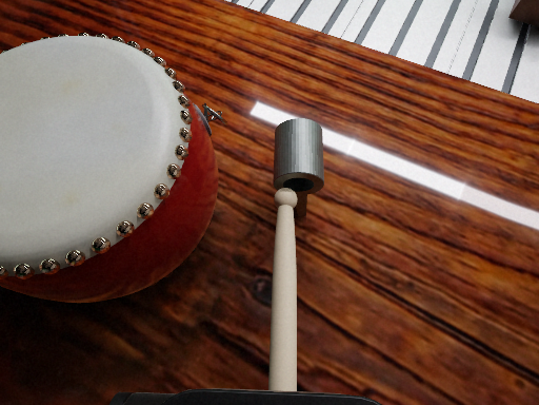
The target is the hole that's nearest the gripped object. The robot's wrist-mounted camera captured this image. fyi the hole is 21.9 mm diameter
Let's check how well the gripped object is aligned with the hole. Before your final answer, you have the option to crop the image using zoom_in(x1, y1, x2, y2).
zoom_in(240, 150, 350, 260)
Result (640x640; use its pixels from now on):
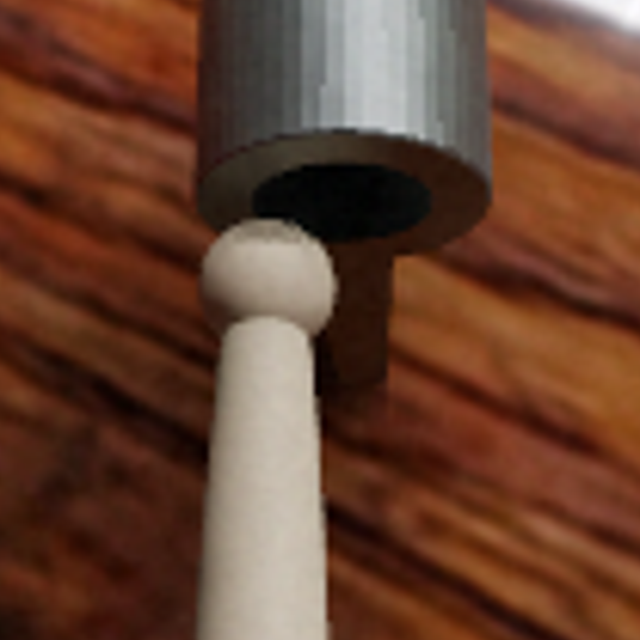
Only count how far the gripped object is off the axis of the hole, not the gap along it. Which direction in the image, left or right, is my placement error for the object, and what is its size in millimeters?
Left, 9 mm
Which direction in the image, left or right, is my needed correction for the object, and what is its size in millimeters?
Right, 9 mm
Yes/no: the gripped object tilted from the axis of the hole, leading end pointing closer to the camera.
no
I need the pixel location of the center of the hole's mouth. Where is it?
(341, 203)
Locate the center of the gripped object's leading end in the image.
(267, 228)
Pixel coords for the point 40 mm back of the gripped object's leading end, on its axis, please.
(262, 538)
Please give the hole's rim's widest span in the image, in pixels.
182 px
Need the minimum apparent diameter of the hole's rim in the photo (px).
80 px
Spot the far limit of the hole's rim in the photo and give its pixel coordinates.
(339, 242)
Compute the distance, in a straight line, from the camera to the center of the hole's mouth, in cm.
23.1 cm
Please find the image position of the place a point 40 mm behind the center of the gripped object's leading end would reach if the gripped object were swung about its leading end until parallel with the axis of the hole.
(261, 547)
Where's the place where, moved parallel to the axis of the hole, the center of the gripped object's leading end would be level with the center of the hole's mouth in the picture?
(267, 210)
